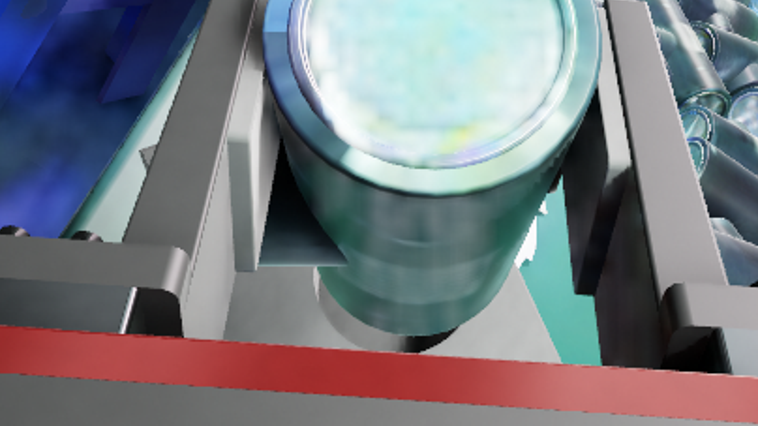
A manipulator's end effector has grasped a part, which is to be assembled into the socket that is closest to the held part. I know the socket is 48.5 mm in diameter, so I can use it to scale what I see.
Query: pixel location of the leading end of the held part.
[413, 235]
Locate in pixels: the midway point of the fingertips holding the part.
[427, 61]
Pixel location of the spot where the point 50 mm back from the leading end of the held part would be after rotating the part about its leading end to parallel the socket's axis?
[423, 167]
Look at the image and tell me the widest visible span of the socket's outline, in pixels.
164 px
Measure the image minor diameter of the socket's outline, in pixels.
160 px
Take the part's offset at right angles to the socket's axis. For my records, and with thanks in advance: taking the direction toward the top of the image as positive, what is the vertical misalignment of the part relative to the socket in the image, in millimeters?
-8 mm
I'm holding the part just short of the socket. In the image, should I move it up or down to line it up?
up
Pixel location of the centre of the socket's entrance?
[396, 273]
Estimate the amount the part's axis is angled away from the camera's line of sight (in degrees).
15.0 degrees
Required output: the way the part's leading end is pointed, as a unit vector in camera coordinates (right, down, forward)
[-0.03, 0.33, 0.94]
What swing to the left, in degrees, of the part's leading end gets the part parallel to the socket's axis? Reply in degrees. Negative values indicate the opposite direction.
0.7
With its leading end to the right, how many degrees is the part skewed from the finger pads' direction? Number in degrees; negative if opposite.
1.3
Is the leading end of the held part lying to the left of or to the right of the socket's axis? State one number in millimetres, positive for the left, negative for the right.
-3
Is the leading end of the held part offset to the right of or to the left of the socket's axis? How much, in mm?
right, 3 mm
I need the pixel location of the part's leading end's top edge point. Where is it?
[413, 140]
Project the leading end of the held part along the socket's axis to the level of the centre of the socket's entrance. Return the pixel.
[404, 298]
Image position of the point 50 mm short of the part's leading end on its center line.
[419, 168]
